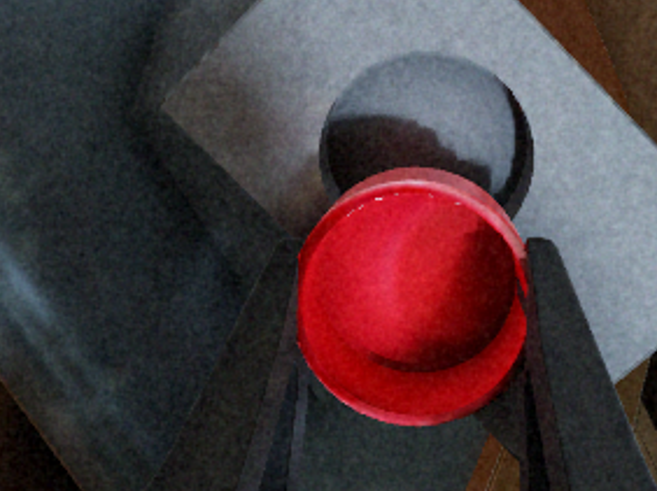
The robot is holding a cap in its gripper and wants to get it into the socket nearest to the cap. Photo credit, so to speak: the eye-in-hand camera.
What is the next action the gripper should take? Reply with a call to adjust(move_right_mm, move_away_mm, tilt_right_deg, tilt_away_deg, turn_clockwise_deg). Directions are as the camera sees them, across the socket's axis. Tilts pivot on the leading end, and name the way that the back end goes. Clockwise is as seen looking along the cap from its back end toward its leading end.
adjust(0.6, -15.3, 1, 6, 0)
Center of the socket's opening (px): (425, 158)
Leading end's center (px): (416, 272)
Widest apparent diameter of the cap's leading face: 216 px
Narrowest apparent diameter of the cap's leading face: 209 px
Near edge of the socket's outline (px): (429, 51)
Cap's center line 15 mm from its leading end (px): (413, 304)
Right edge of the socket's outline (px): (534, 163)
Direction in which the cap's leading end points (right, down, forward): [0.09, -0.08, 0.99]
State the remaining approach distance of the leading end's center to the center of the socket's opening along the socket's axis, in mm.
Hard to tell when looking along the axis: probably 4 to 17 mm. A side view would settle it.
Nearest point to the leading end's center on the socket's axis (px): (425, 168)
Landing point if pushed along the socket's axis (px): (417, 257)
